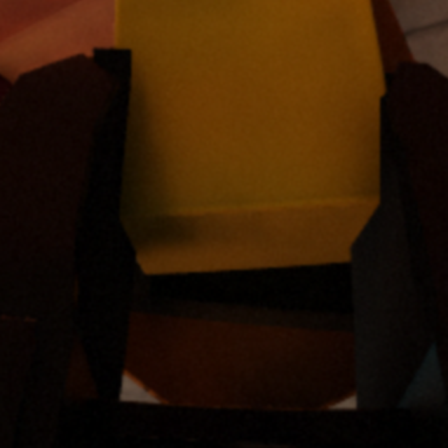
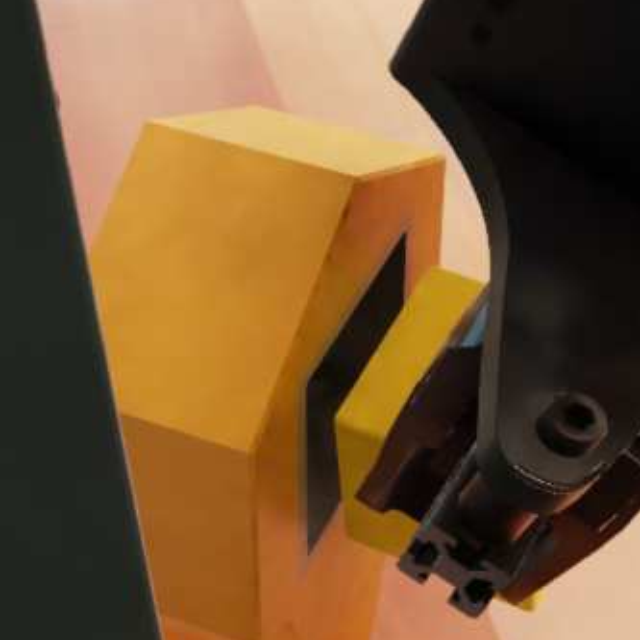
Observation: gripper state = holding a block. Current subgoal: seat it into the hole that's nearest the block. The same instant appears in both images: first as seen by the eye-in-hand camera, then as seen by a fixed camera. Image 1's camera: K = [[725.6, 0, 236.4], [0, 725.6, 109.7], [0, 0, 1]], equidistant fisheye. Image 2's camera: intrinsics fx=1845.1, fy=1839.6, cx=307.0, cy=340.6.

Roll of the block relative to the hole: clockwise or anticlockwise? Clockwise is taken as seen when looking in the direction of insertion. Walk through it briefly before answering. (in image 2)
Across its leading end, its midline runs from (337, 481) to (431, 327)
Matched to the hole, that would run from (337, 469) to (431, 338)
So it's rolled about 10° anticlockwise
Final answer: anticlockwise
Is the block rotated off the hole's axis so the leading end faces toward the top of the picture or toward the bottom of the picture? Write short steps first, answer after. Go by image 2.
Leading end at (386, 401)
10 mm back along its center line: (451, 426)
If it were straight, that would be at (453, 422)
The difference has a component of 4.7 px toward the bottom of the picture
At about 7.26 px/mm, that's 4.7 / 7.26 = 0.6 mm
Its rear end leans asin(0.6 / 10) = 3° that way, so its leading end points toward the top of the picture
Final answer: up
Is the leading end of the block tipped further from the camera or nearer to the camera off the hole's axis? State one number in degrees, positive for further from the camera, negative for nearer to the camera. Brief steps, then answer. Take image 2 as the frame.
If it were straight, the block would be seen about 75° from end-on
It's seen about 73° from end-on
Its rear end leans 75 - 73 = 2° nearer to the camera, so its leading end points further from the camera
Final answer: +2
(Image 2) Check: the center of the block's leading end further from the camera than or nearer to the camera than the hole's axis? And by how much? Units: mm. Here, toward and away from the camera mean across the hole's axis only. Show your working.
Image 2: leading end at (386, 401), hole at (357, 393)
Image 1: leading end at (243, 170), hole at (256, 192)
Let g be the gap along the axis, d the offset away from image 2's camera, and s the offset downward in image 2
s ≈ -0.1 mm
In image 2 it looks 4.2 mm out along the axis: 0.96 g + 0.27 d = 4.2
In image 1 it looks 3.3 mm out along the axis: 0.3 g + 0.8 d + 0.52 s = 3.3
Solving: g = 3.6 mm, d = 2.8 mm
Final answer: 2.8 mm further
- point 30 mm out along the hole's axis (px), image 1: (248, 110)
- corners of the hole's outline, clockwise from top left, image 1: (158, 81), (375, 96), (366, 314), (126, 293)
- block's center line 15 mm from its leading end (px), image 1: (246, 130)
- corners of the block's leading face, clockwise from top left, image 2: (430, 261), (433, 387), (343, 538), (331, 418)
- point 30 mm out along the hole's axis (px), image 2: (564, 456)
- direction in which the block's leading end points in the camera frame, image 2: [-0.88, -0.33, 0.34]
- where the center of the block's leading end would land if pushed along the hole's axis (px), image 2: (362, 394)
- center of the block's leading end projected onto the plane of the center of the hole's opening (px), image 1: (244, 178)
